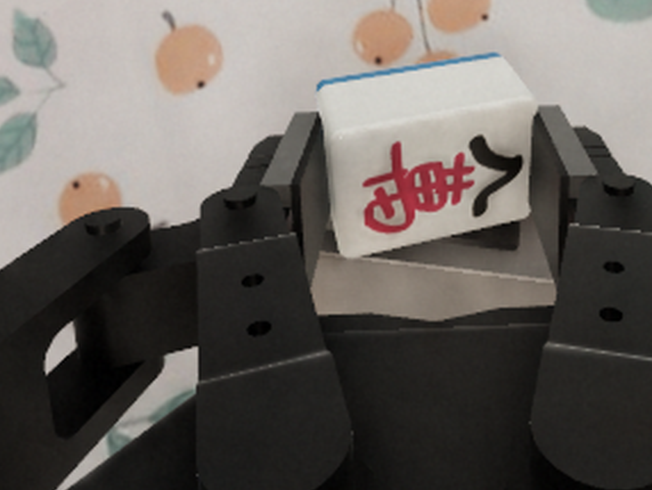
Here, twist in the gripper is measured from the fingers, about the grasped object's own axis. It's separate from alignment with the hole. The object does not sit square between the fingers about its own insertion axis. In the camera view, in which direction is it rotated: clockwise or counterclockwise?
Counterclockwise

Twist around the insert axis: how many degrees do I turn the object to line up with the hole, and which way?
25.9°, clockwise

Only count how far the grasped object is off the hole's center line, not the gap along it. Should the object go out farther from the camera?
Yes

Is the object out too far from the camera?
No

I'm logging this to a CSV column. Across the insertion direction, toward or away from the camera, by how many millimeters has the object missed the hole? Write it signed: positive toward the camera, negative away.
2.7
